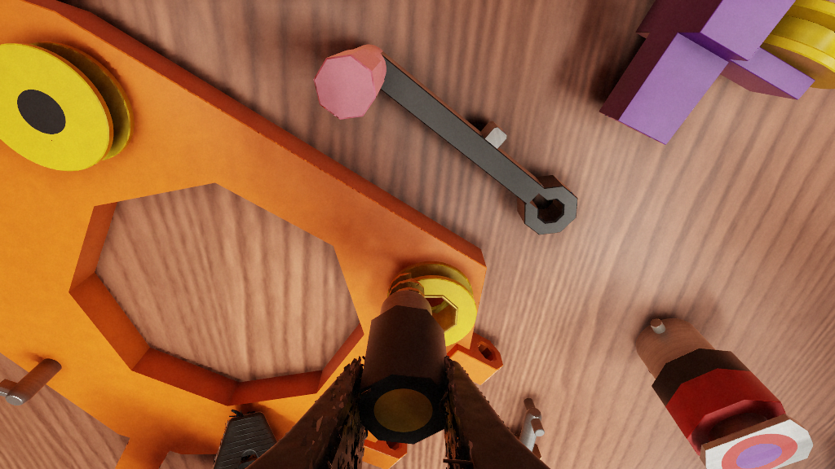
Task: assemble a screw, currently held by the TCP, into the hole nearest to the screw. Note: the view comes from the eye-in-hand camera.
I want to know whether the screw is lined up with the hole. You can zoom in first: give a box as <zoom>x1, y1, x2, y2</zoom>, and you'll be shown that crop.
<zoom>290, 220, 520, 450</zoom>
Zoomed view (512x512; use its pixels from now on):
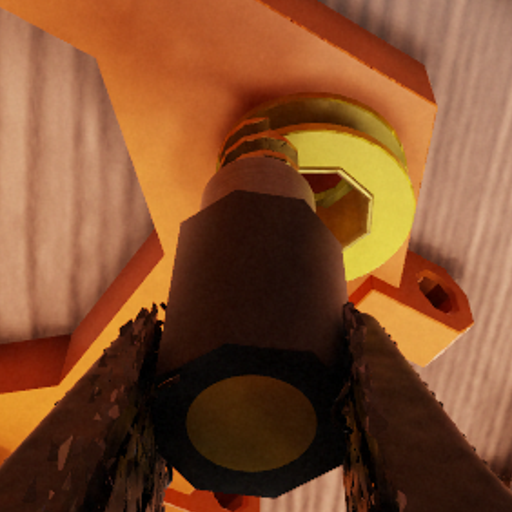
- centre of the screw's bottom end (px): (259, 148)
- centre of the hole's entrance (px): (313, 215)
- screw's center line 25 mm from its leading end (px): (256, 246)
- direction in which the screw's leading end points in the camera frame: [-0.01, -0.39, 0.92]
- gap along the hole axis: 1 mm
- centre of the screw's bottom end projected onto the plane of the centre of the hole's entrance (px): (259, 145)
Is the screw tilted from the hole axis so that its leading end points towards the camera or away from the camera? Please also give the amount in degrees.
6 degrees away
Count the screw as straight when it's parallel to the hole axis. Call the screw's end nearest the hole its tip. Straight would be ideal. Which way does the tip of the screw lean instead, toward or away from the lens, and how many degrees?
Away from the lens, 6°
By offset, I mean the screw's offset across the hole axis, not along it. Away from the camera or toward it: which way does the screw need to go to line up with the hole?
away
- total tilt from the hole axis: 6 degrees
